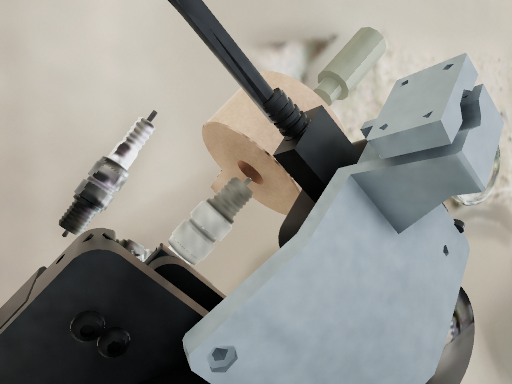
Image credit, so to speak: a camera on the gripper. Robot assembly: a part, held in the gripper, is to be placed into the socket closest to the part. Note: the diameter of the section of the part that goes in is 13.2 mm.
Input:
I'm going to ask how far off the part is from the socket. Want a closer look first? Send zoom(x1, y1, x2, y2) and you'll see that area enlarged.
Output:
zoom(180, 130, 290, 240)
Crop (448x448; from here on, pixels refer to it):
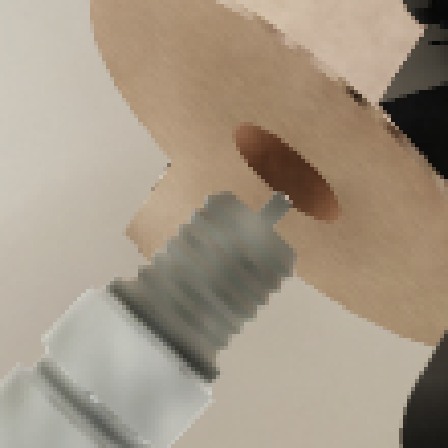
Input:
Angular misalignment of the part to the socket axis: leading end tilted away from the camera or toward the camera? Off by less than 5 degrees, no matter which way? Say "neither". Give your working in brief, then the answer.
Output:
If it were straight, the part would be seen about 72° from end-on
It's seen about 85° from end-on
Its rear end leans 85 - 72 = 13° away from the camera, so its leading end points toward the camera
Final answer: Toward
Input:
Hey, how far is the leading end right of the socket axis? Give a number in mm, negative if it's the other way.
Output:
+1.7
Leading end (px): [287, 195]
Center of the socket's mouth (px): [286, 173]
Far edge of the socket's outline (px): [272, 190]
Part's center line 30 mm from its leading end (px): [103, 395]
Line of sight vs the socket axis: 71 degrees
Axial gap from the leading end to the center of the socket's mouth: 1.2 mm
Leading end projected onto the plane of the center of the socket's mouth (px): [294, 187]
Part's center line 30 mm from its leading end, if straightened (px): [108, 397]
